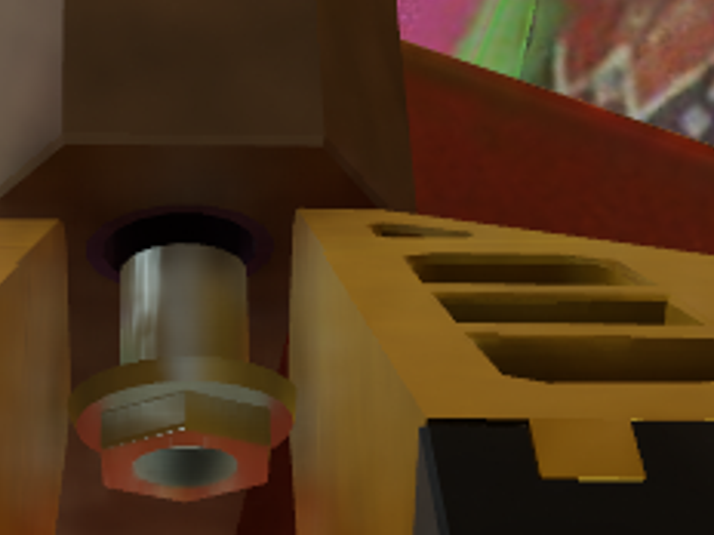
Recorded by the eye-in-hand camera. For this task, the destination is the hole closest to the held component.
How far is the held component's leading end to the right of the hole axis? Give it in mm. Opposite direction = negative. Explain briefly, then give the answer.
Leading end at (183, 272), hole at (179, 249)
Gap along the axis ≈ 3.0 mm
Pushed straight in, it lands at (182, 230)
Its miss has a component of 2.9 px to the right
Scale that way ≈ 15.53 px/mm
Offset = 2.9 / 15.53 = 0.2 mm
Final answer: 0.2

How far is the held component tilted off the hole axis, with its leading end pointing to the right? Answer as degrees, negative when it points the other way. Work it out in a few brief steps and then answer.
Leading end at (183, 272)
10 mm back along its center line: (185, 421)
If it were straight, that would be at (187, 421)
The difference has a component of 2.4 px to the left
At about 16.51 px/mm, that's 2.4 / 16.51 = 0.1 mm
Its back end leans asin(0.1 / 10) = 1° that way, so its leading end points to the right
Final answer: 1

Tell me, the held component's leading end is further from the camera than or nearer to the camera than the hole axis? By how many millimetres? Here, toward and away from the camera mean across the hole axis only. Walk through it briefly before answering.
Leading end at (183, 272), hole at (179, 249)
Gap along the axis ≈ 3.0 mm
Pushed straight in, it lands at (182, 230)
Its miss has a component of 19.4 px nearer to the camera
Scale that way ≈ 7.3 px/mm
Offset = 19.4 / 7.3 = 2.7 mm
Final answer: 2.7 mm nearer

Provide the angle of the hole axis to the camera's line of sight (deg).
62

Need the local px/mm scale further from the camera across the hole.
7.2
